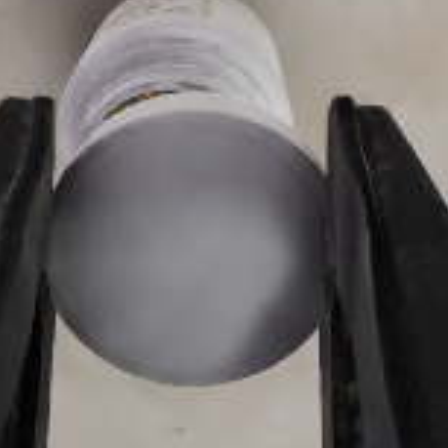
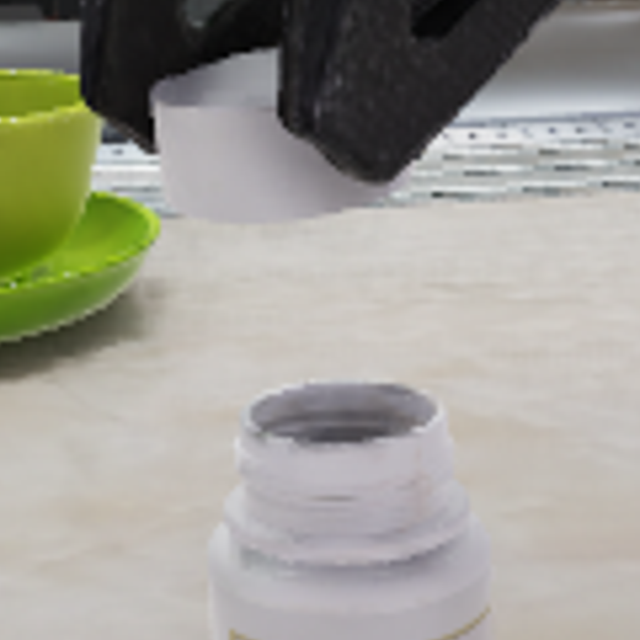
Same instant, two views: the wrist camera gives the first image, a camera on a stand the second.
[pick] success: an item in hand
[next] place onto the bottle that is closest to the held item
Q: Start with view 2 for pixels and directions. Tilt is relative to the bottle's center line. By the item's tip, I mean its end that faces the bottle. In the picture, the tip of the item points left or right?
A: right
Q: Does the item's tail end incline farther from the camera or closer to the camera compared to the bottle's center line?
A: closer
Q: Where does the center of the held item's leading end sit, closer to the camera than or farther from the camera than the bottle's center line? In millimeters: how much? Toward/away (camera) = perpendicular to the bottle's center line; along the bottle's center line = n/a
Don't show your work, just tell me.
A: 0 mm
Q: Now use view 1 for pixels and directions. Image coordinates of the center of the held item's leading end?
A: x=194, y=222
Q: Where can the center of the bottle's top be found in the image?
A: x=169, y=169
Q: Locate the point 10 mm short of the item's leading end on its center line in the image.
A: x=193, y=247
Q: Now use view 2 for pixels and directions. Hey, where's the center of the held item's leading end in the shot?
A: x=290, y=183
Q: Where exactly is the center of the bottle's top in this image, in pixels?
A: x=342, y=410
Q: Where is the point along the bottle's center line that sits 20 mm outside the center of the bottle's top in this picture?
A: x=336, y=245
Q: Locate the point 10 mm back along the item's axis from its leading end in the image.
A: x=279, y=98
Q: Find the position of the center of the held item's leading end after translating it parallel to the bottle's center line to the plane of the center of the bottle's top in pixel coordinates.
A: x=300, y=411
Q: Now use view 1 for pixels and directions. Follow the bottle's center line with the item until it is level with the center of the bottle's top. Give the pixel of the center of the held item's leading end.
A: x=198, y=146
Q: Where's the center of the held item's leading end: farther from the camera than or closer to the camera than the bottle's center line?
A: closer
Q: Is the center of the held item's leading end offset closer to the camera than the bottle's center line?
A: yes
